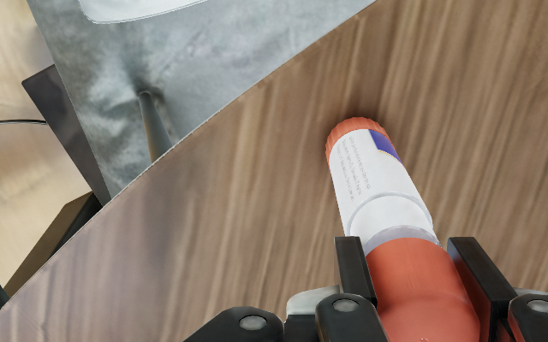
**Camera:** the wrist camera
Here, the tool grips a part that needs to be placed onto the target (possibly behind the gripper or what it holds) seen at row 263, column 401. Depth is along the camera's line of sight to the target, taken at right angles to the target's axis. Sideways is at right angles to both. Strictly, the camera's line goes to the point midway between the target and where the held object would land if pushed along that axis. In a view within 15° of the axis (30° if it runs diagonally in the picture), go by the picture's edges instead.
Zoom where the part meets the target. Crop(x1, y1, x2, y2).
crop(290, 132, 500, 342)
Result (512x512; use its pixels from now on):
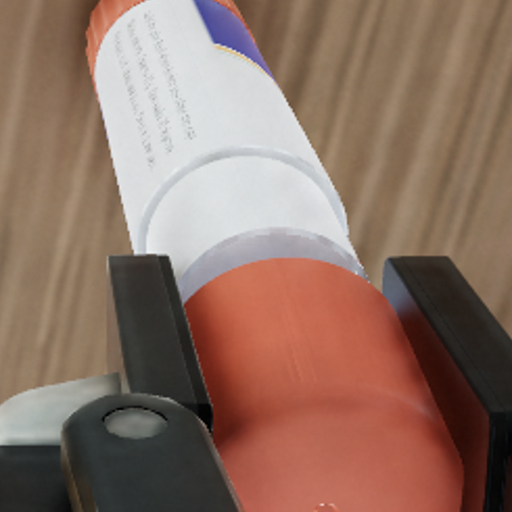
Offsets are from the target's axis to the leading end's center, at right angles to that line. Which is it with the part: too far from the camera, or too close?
Too far from the camera, 2.8 mm.
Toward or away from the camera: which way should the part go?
Toward the camera
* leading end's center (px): (282,365)
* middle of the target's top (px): (270,321)
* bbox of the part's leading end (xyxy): [158, 256, 407, 468]
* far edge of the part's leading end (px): (319,462)
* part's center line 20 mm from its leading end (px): (315,476)
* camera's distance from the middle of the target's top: 17.1 cm
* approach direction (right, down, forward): [0.00, -0.36, 0.93]
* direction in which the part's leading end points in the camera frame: [0.04, -0.36, 0.93]
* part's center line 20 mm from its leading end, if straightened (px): (323,475)
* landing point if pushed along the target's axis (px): (273,343)
